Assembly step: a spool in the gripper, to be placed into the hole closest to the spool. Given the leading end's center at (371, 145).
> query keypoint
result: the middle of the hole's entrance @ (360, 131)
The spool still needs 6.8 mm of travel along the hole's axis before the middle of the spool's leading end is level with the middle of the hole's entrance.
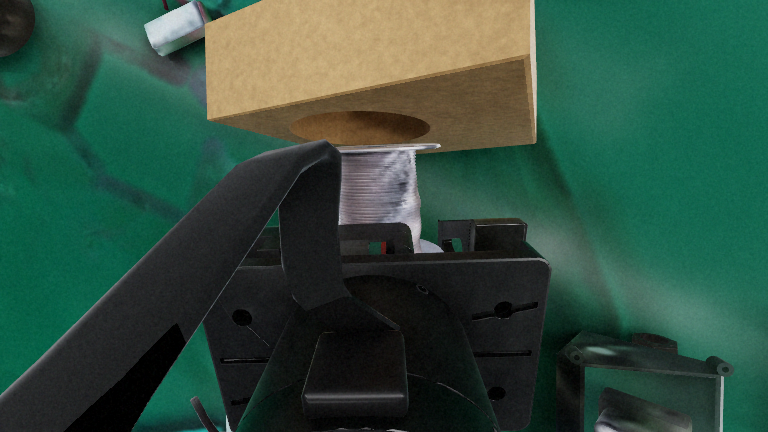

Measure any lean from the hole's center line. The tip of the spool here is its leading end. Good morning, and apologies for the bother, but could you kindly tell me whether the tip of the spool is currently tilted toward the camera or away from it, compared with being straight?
Toward

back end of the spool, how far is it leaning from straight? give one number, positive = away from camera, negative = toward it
+12°

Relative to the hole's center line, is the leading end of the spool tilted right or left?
left

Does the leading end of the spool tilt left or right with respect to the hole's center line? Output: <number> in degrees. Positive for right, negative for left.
-2
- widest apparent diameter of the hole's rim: 141 px
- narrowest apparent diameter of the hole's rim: 34 px
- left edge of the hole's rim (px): (290, 131)
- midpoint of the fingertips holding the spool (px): (382, 234)
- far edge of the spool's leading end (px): (370, 144)
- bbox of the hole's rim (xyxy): [289, 111, 430, 144]
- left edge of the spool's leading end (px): (303, 148)
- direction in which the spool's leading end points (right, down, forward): [-0.03, -0.97, -0.24]
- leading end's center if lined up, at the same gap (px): (360, 145)
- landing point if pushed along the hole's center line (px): (371, 131)
